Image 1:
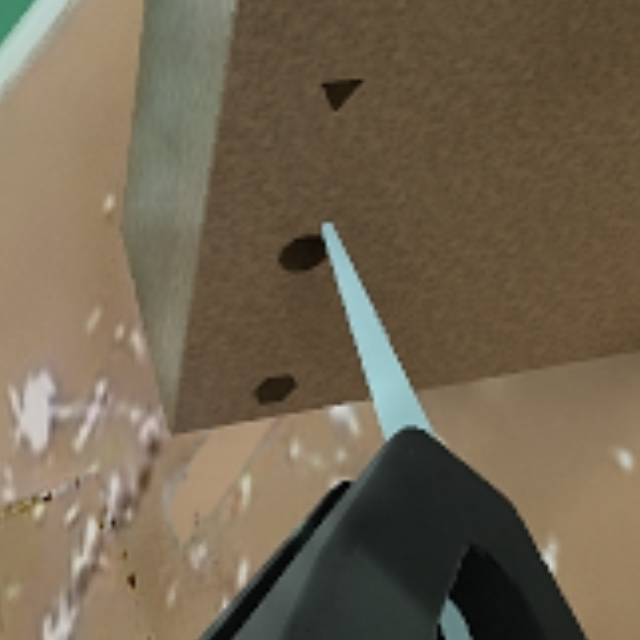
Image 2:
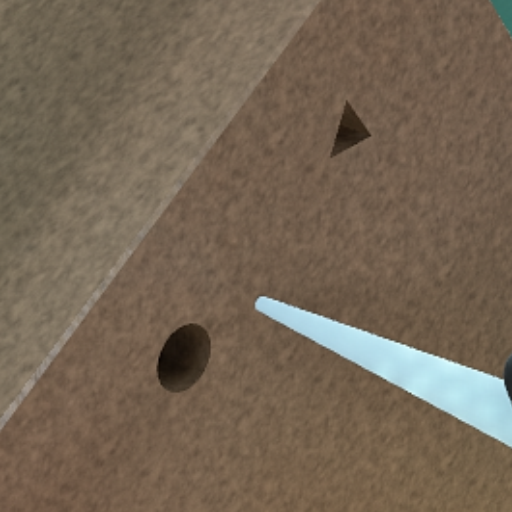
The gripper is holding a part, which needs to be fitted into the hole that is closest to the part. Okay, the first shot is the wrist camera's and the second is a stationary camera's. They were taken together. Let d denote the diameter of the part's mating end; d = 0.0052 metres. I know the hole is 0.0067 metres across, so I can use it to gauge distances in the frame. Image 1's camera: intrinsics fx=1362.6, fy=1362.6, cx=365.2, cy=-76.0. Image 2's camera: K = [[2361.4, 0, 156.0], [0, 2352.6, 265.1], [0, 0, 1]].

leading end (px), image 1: (327, 226)
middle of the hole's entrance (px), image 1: (304, 254)
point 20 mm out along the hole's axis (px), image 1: (354, 389)
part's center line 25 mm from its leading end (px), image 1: (396, 405)
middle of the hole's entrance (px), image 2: (184, 358)
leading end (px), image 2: (260, 303)
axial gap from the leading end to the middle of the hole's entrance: 3 mm
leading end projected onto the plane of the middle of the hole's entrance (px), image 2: (237, 293)
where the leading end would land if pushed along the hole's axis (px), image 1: (319, 207)
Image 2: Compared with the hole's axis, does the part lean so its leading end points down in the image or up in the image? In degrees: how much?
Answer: 0°
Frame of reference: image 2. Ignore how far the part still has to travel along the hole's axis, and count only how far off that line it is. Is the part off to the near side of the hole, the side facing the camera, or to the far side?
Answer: far
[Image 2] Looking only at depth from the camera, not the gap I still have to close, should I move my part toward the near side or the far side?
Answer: Toward the near side.
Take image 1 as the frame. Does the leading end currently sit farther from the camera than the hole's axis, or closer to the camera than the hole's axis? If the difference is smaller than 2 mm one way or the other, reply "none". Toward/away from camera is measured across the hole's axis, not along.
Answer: closer
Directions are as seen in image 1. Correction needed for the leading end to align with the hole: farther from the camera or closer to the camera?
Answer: farther
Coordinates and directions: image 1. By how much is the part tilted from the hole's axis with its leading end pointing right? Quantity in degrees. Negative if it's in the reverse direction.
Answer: 0
